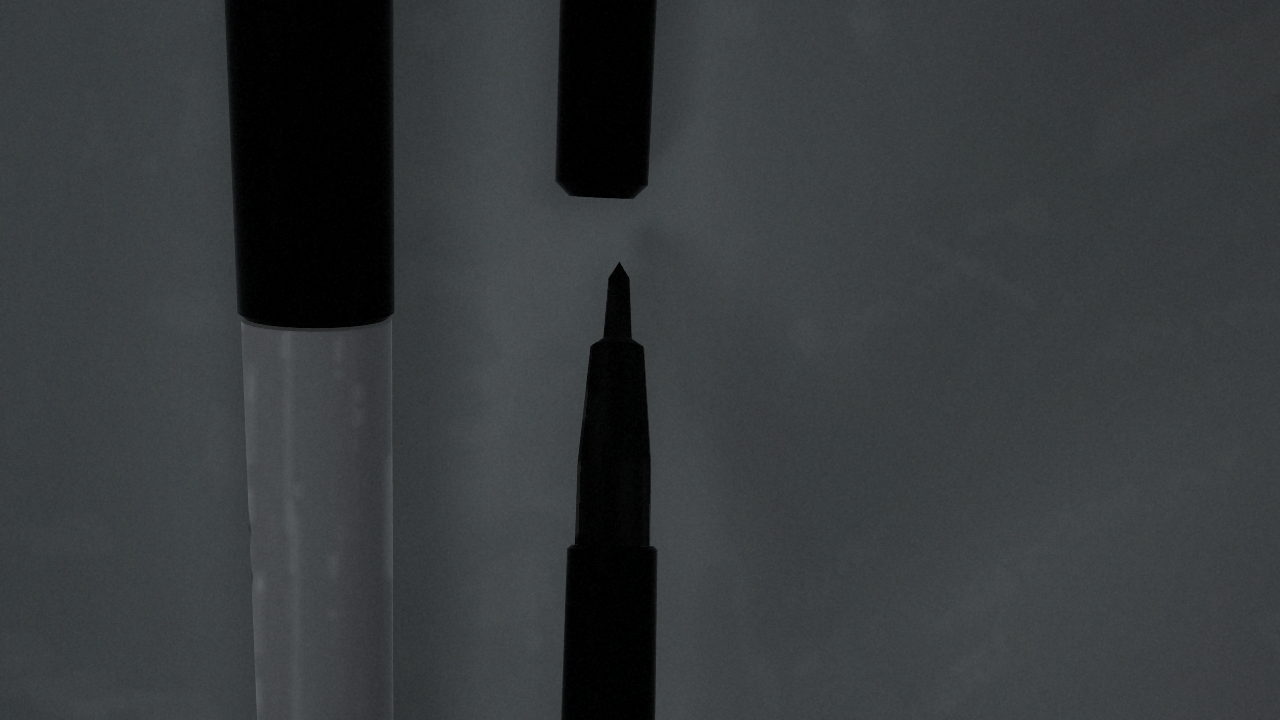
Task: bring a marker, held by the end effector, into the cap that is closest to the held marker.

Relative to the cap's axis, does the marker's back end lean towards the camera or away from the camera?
Towards
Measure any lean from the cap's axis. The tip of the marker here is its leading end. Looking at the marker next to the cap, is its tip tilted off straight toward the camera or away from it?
Its tip is tilted off away from the camera.
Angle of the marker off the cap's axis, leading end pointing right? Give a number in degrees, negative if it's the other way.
-1
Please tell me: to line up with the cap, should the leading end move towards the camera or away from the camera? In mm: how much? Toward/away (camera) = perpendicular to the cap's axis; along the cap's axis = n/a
Hard to tell from this view: probably between 9.0 mm towards and 11.0 mm away. I'd look again from closer, or from another side.
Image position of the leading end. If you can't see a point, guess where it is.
(619, 261)
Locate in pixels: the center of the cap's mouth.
(601, 197)
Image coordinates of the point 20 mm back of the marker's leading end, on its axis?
(615, 437)
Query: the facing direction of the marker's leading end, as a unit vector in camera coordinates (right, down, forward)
[0.02, -0.98, 0.21]
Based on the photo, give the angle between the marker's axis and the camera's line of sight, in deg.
72
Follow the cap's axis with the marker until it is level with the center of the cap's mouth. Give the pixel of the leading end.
(622, 197)
